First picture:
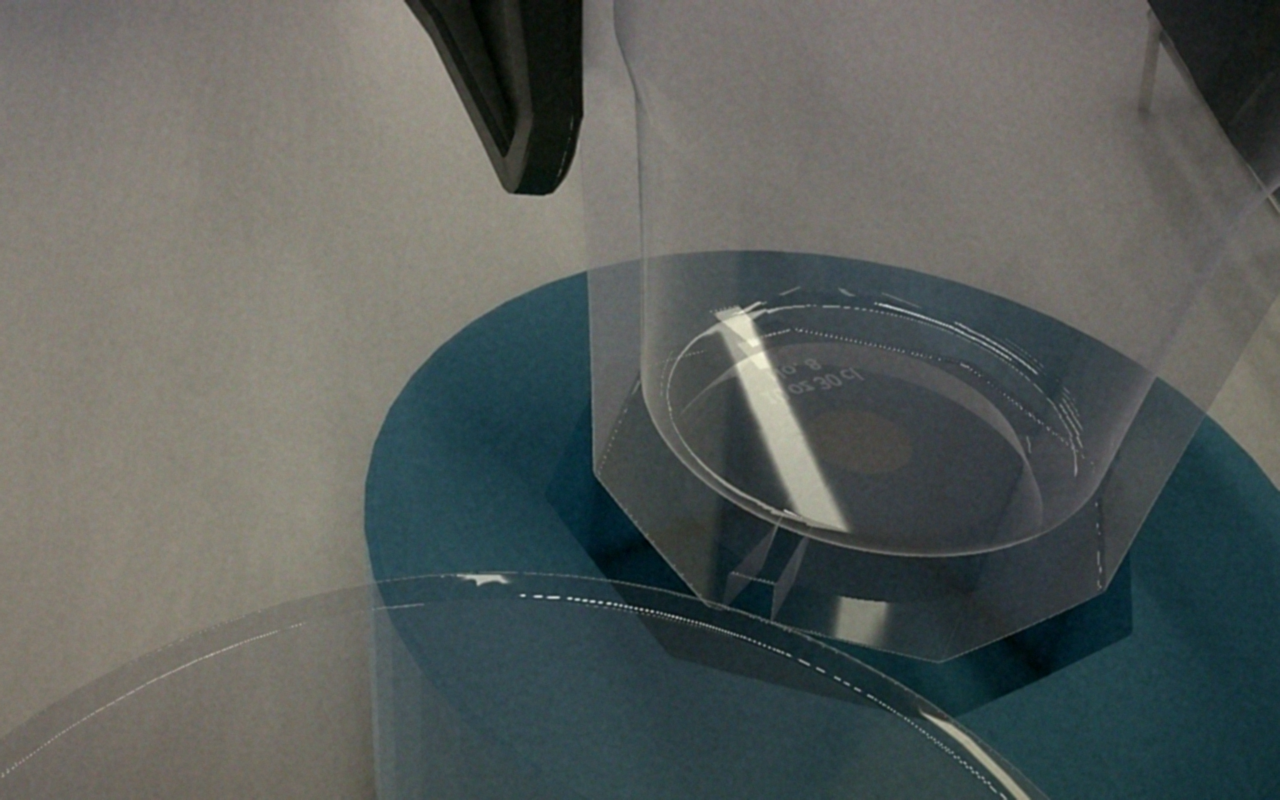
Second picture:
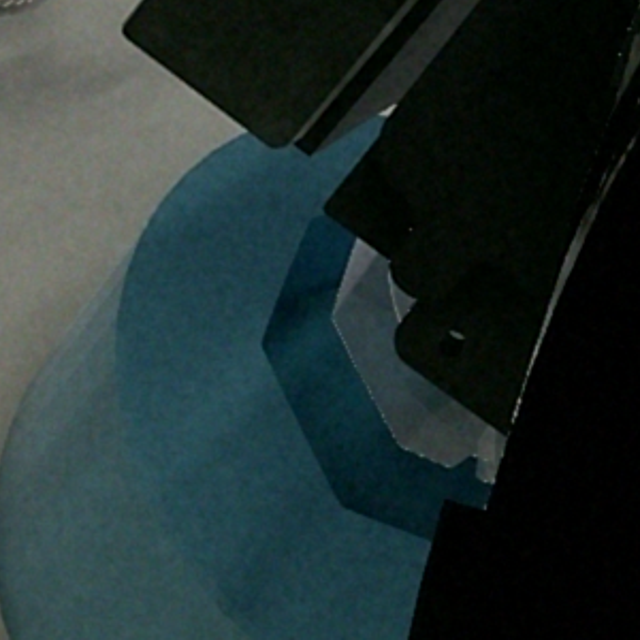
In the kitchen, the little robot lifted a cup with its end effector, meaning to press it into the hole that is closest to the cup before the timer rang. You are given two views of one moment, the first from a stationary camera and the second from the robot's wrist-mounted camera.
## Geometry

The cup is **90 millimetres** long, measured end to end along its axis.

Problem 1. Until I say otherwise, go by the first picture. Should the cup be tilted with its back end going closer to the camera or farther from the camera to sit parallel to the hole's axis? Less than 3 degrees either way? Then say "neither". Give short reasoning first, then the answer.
Leading end at (853, 470)
50 mm back along its center line: (943, 97)
If it were straight, that would be at (941, 100)
The difference has a component of 3.3 px farther from the camera
At about 3.74 px/mm, that's 3.3 / 3.74 = 0.9 mm
Its back end leans asin(0.9 / 50) = 1° that way, so its leading end points closer to the camera
So: neither
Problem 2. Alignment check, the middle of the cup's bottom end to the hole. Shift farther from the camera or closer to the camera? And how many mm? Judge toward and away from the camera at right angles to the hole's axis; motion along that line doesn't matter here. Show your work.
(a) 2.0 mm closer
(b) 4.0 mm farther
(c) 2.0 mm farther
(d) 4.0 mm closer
The first picture: leading end at (853, 470), hole at (844, 487)
The second picture: leading end at (487, 328), hole at (457, 354)
Let g be the gap along the axis, d the offset away from the first picture's camera, and s the offset to the right in the first picture
s ≈ 0.7 mm
In the first picture it looks 2.3 mm out along the axis: 0.78 g + 0.62 d = 2.3
In the second picture it looks 7.2 mm out along the axis: 0.71 g - 0.68 d + 0.2 s = 7.2
Solving: g = 6.1 mm, d = -4.0 mm
So: b
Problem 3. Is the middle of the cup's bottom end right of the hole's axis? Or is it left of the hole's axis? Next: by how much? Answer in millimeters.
right, 0.7 mm
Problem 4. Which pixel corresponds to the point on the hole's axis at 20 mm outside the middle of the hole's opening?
(873, 362)
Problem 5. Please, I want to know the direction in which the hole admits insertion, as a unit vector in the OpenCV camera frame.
[-0.09, 0.80, 0.59]
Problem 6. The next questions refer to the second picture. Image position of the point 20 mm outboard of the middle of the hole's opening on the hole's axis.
(515, 298)
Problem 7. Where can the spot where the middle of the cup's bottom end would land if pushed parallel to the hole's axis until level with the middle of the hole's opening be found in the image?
(470, 345)
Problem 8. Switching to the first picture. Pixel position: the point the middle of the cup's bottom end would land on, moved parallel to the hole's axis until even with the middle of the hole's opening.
(845, 507)
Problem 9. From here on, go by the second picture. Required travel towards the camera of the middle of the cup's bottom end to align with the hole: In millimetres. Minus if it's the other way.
4.1
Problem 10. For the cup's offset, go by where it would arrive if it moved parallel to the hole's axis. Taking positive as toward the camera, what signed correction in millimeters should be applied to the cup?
+4.1 mm
